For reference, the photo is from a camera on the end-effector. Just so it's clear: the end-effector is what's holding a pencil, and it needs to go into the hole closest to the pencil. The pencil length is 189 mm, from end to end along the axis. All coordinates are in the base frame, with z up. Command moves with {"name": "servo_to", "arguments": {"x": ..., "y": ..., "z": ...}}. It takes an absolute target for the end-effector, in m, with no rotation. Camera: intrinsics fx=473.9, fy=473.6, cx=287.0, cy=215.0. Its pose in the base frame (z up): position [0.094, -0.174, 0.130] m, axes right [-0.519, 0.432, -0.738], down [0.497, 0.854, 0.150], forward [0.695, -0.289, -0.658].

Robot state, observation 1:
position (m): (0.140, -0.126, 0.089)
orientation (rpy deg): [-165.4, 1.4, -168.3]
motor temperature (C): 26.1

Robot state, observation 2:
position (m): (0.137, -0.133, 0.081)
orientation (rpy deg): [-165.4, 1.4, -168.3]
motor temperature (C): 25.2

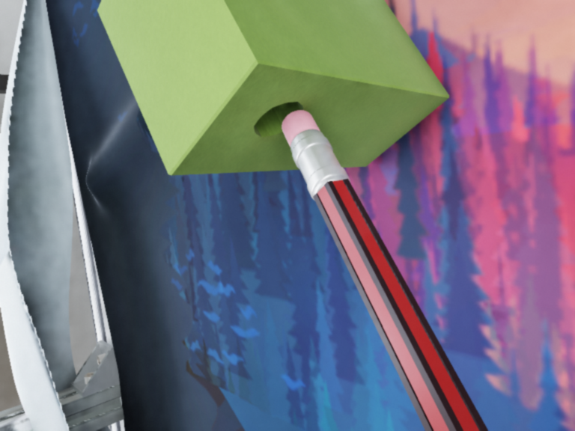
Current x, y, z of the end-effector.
(0.137, -0.133, 0.081)

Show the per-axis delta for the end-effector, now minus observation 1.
(-0.003, -0.007, -0.008)

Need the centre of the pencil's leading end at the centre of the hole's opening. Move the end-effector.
{"name": "servo_to", "arguments": {"x": 0.138, "y": -0.134, "z": 0.085}}

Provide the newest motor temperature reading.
25.2 C
